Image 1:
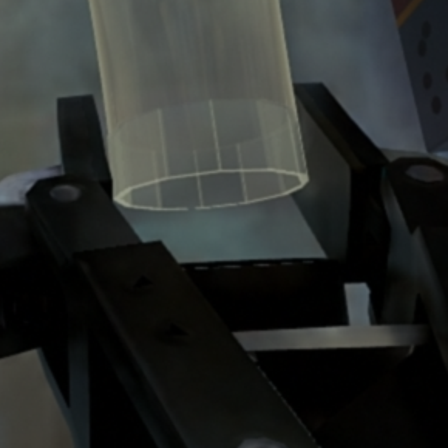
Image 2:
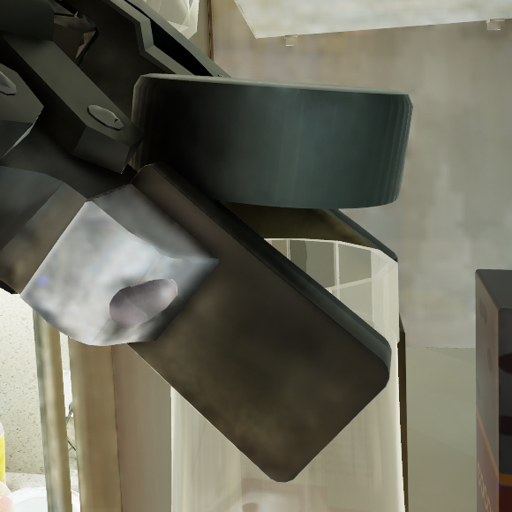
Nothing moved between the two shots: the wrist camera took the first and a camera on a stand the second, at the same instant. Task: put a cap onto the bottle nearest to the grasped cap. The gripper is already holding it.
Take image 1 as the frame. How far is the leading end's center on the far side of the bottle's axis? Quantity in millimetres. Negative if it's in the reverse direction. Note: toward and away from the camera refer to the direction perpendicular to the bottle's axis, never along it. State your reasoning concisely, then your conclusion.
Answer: Image 1: leading end at (217, 263), bottle at (210, 191)
Image 2: leading end at (258, 180), bottle at (277, 260)
Let g be the gap along the axis, d the offset away from image 1's camera, and s the offset to the right in image 1
s ≈ -0.4 mm
In image 1 it looks 12.2 mm out along the axis: 0.98 g + 0.18 d = 12.2
In image 2 it looks -2.4 mm across the axis (right is positive): 1.0 d = -2.4
Solving: g = 12.9 mm, d = -2.4 mm
So: -2.4
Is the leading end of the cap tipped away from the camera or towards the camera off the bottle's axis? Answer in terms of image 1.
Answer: Towards
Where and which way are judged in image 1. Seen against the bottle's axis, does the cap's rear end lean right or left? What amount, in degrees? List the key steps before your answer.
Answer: Leading end at (217, 263)
10 mm back along its center line: (222, 323)
If it were straight, that would be at (225, 323)
The difference has a component of 2.3 px left
At about 5.96 px/mm, that's 2.3 / 5.96 = 0.4 mm
Its rear end leans asin(0.4 / 10) = 2° that way, so its leading end points right
So: Left, 2°
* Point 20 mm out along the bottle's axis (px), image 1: (225, 306)
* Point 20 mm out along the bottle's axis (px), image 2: (273, 134)
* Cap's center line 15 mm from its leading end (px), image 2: (268, 84)
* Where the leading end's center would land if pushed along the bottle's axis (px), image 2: (261, 261)
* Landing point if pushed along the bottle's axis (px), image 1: (207, 189)
